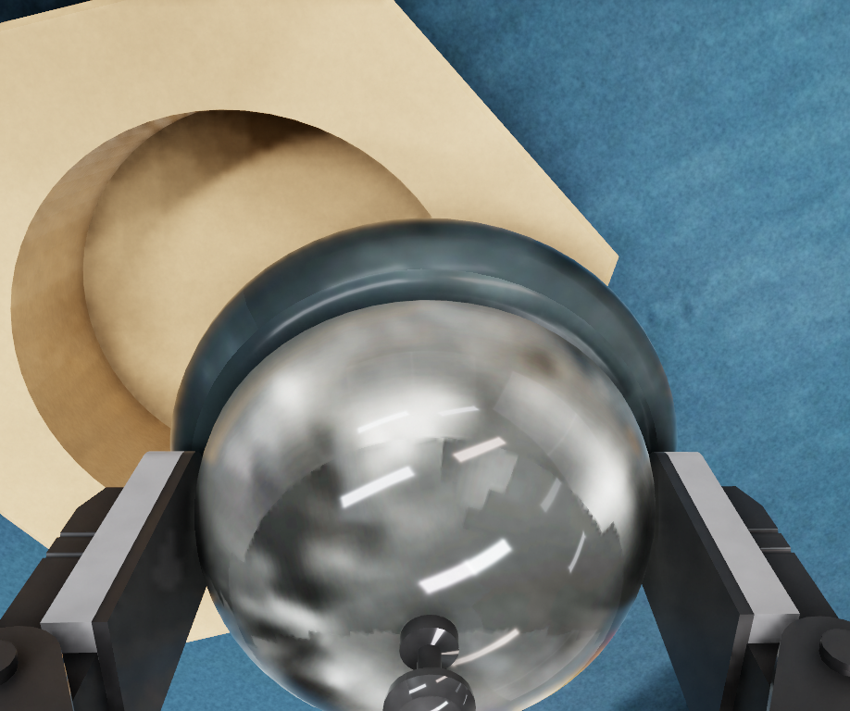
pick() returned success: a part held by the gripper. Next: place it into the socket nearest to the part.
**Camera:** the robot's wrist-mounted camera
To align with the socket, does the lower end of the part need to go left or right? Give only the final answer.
left
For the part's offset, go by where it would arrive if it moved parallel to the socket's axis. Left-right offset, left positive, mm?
-35 mm
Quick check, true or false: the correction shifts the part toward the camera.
True
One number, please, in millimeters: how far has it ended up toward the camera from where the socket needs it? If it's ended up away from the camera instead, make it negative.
-2 mm
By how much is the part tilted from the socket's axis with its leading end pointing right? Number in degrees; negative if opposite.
-1.0
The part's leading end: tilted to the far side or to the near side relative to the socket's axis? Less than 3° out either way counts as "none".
near side
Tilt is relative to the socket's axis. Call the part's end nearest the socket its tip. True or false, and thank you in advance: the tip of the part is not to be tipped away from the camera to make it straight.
False
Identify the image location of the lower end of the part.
[428, 457]
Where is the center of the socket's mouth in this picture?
[247, 345]
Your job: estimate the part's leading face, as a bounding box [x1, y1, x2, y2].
[176, 217, 671, 645]
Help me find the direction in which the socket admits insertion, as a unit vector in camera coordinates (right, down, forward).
[-0.06, -0.34, 0.94]
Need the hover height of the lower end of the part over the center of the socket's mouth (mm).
22 mm
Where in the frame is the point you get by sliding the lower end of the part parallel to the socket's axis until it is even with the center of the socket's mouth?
[428, 404]
